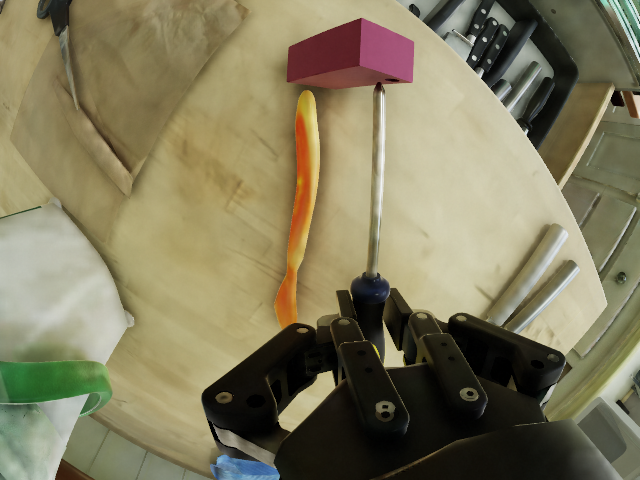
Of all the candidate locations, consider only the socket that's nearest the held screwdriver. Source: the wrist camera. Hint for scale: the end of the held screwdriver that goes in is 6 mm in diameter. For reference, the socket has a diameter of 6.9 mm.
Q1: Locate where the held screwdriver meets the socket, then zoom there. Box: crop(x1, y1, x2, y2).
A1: crop(330, 40, 430, 140)
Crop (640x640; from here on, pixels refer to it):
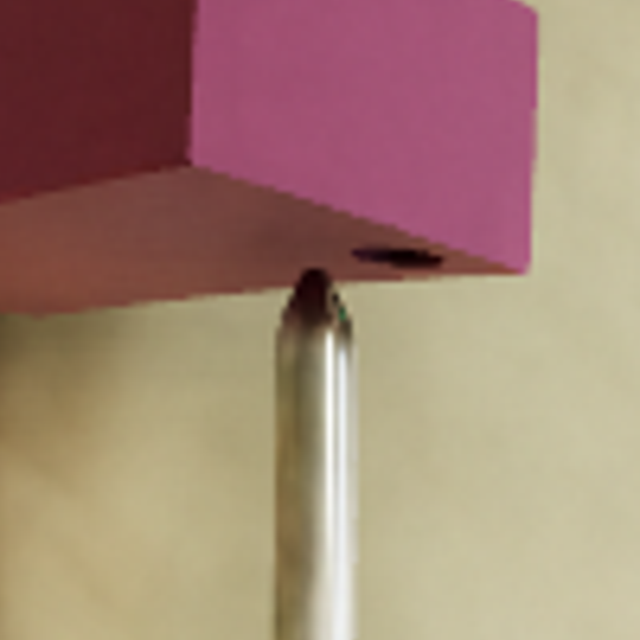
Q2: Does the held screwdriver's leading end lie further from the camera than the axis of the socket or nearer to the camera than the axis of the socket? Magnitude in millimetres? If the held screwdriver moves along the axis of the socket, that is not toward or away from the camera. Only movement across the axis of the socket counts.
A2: Can't tell exactly from this view: somewhere between 4 mm nearer and 6 mm further. A closer look or another angle would help.
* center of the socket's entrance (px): (398, 257)
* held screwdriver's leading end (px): (315, 270)
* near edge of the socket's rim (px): (399, 247)
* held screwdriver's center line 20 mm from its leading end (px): (314, 533)
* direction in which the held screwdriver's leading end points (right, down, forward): [-0.01, -0.94, -0.35]
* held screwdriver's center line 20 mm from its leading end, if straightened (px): (298, 532)
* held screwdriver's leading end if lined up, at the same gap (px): (397, 277)
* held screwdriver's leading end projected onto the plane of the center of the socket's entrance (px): (316, 249)
